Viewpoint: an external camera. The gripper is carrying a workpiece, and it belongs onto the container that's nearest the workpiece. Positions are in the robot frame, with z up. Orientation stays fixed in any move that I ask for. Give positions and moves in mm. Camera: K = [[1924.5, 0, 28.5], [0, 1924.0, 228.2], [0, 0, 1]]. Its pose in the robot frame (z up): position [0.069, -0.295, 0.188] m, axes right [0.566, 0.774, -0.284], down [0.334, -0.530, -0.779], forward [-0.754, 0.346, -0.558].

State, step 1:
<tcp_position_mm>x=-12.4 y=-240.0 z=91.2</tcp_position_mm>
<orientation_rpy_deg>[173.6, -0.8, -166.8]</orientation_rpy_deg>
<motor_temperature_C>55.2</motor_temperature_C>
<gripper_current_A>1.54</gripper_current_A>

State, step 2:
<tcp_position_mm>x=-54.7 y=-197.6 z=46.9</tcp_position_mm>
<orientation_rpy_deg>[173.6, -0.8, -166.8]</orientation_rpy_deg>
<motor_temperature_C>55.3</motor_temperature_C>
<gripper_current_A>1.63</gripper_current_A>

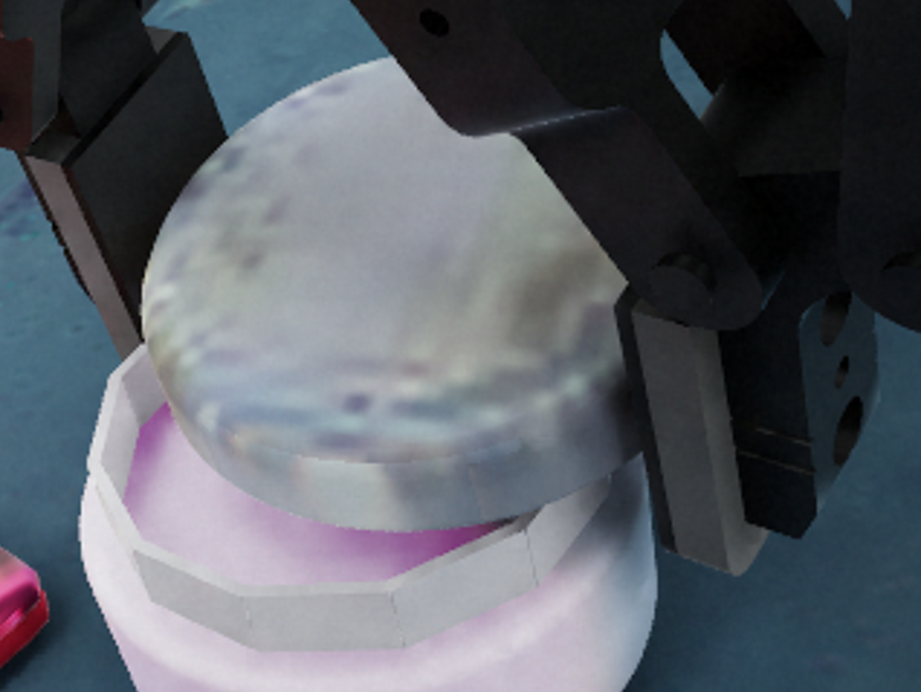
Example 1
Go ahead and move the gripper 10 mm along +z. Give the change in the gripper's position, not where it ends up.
x=0.0 y=0.0 z=10.0

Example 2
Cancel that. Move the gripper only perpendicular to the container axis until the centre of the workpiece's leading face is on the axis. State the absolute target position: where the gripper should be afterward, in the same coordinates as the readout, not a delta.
x=-57.2 y=-211.3 z=46.9

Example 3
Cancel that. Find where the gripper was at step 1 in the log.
x=-12.4 y=-240.0 z=91.2
